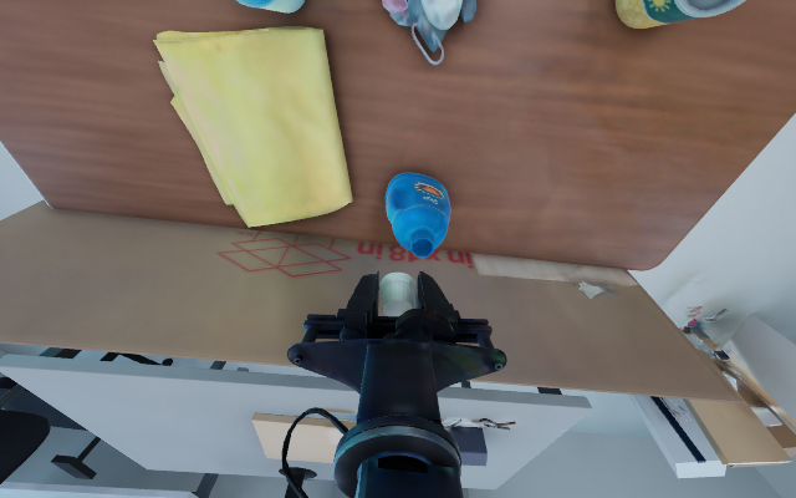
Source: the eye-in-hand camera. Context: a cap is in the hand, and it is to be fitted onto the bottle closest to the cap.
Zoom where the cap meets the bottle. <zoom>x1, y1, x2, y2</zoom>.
<zoom>350, 190, 480, 320</zoom>
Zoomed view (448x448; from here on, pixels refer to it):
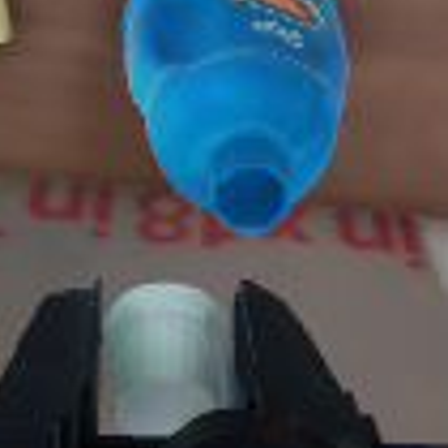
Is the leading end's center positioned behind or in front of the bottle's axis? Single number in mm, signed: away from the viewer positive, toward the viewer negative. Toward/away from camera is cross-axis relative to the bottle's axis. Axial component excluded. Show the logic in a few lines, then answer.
Leading end at (166, 327), bottle at (251, 198)
Gap along the axis ≈ 36.0 mm
Pushed straight on, it lands at (169, 224)
Its miss has a component of 23.3 px away from the viewer
Scale that way ≈ 3.39 px/mm
Offset = 23.3 / 3.39 = 6.9 mm
=> +6.9
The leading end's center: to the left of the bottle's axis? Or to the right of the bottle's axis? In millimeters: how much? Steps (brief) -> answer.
Leading end at (166, 327), bottle at (251, 198)
Gap along the axis ≈ 36.0 mm
Pushed straight on, it lands at (169, 224)
Its miss has a component of 82.5 px to the left
Scale that way ≈ 4.14 px/mm
Offset = 82.5 / 4.14 = 19.9 mm
=> Left, 19.9 mm
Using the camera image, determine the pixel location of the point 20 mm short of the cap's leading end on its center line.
(165, 400)
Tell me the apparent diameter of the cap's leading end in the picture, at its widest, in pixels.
123 px
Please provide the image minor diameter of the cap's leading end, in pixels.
90 px
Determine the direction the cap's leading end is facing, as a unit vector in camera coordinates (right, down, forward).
[0.01, -0.58, 0.81]
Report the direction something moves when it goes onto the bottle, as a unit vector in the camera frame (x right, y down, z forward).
[0.02, -0.58, 0.82]
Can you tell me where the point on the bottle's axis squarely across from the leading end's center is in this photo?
(261, 299)
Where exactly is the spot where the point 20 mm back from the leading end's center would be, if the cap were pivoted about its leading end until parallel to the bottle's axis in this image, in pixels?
(164, 399)
